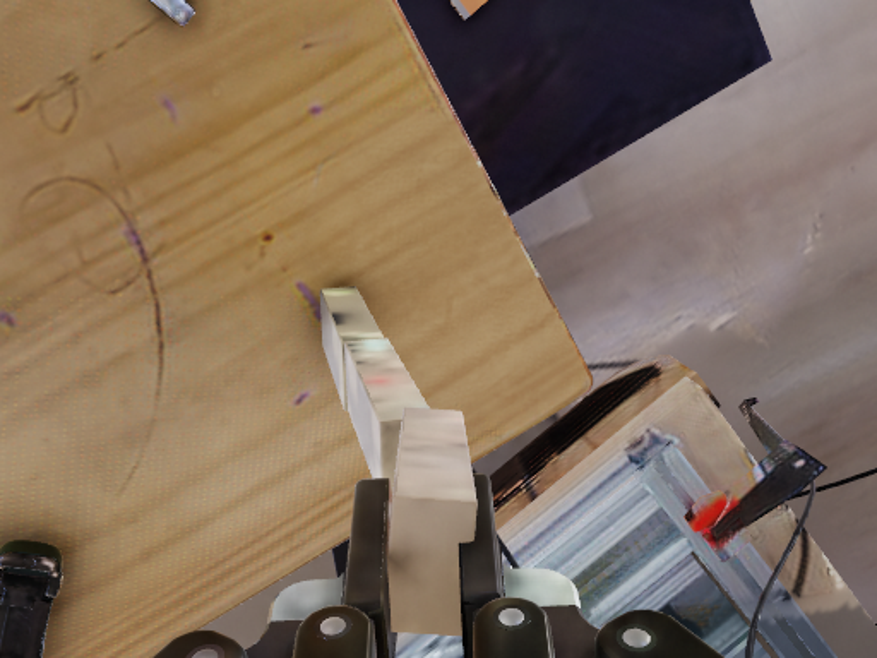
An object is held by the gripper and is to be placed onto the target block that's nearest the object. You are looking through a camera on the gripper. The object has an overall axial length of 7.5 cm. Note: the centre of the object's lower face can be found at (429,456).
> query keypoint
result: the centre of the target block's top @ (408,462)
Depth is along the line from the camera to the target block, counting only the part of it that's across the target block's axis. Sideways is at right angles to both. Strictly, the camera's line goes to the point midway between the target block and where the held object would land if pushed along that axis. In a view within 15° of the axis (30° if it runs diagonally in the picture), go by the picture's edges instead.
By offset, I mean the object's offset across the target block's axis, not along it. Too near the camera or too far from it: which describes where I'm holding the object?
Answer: Too near the camera.
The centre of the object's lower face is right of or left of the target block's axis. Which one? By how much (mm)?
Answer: right, 5.5 mm
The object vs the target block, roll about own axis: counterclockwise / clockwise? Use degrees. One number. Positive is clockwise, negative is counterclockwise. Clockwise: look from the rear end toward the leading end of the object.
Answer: 7
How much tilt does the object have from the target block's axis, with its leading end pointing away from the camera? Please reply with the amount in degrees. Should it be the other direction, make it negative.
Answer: 13
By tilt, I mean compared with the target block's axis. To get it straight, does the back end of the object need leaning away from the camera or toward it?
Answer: Away from the camera
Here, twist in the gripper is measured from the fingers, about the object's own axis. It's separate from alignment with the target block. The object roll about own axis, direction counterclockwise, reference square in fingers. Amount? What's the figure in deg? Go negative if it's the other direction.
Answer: -7
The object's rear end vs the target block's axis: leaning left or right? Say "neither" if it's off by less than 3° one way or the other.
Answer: left
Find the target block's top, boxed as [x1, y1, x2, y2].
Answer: [378, 415, 437, 508]
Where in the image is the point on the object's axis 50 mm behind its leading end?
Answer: (431,518)
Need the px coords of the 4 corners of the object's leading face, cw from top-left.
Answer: (403,406), (462,410), (454,506), (396,502)
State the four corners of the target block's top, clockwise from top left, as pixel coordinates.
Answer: (378,421), (435,415), (437,501), (382,508)
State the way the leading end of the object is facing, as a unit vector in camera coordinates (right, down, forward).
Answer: [-0.02, -0.12, 0.99]
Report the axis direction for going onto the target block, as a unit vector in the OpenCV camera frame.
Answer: [-0.21, -0.28, 0.94]
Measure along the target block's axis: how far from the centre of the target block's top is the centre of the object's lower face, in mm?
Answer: 10.3 mm
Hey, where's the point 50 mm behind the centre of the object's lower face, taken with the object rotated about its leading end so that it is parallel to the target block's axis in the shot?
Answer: (478,555)
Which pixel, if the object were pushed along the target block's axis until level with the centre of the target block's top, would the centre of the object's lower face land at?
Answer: (421,440)
